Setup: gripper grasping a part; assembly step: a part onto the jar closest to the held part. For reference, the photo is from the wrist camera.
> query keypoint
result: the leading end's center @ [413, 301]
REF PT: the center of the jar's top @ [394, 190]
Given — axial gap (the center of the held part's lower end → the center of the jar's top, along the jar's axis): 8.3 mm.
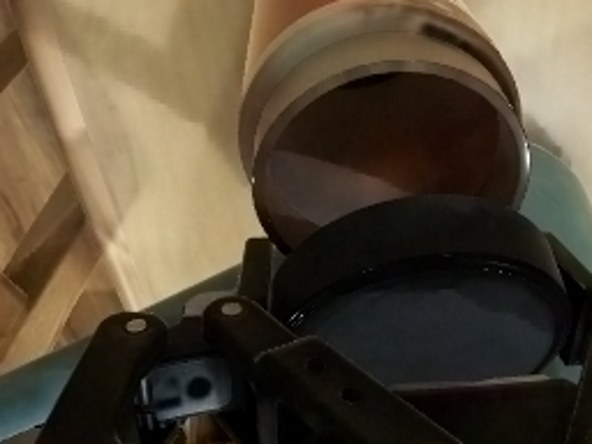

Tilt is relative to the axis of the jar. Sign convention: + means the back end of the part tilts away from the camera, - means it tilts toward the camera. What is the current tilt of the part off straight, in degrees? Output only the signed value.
+4.9
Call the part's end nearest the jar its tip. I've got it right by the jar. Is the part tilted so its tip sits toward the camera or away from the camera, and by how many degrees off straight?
Tip toward the camera, 4.9°
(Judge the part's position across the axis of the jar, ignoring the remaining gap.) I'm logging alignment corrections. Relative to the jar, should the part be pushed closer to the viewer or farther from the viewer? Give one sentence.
It should be pushed closer to the viewer.
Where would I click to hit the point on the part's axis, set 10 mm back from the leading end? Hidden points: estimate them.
[419, 333]
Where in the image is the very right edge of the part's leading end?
[553, 271]
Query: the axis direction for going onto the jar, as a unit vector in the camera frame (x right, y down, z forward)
[0.02, -0.64, 0.77]
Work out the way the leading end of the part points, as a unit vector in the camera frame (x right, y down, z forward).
[0.00, -0.70, 0.71]
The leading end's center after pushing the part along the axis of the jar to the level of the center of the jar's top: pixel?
[409, 278]
